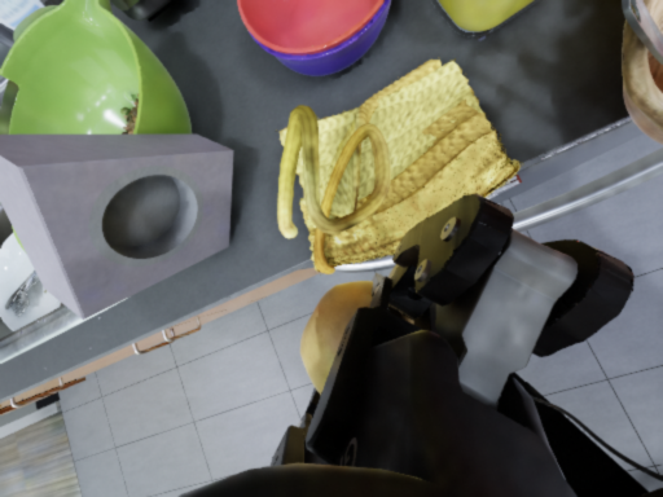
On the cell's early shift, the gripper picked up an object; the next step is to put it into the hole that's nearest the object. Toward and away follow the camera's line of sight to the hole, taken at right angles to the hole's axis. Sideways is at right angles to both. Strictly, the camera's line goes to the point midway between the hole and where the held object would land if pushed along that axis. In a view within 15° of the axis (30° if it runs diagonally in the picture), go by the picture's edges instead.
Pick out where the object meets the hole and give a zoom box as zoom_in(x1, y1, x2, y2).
zoom_in(0, 97, 400, 497)
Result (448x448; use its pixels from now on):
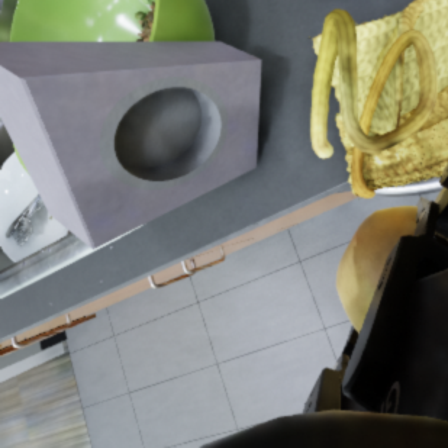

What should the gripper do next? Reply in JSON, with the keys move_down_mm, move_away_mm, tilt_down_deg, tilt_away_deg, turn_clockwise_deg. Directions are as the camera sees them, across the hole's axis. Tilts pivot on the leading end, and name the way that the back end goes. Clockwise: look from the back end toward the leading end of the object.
{"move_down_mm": -3.3, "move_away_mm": 3.9, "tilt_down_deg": 2, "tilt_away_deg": -8, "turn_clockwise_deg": 0}

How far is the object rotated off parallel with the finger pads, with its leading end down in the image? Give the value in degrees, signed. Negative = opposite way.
2
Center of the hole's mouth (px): (176, 136)
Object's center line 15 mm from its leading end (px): (375, 258)
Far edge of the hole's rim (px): (209, 156)
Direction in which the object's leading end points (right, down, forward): [-0.89, -0.45, 0.09]
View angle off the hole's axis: 42°
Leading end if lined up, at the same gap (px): (353, 238)
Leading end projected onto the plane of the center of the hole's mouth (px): (168, 137)
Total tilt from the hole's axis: 8°
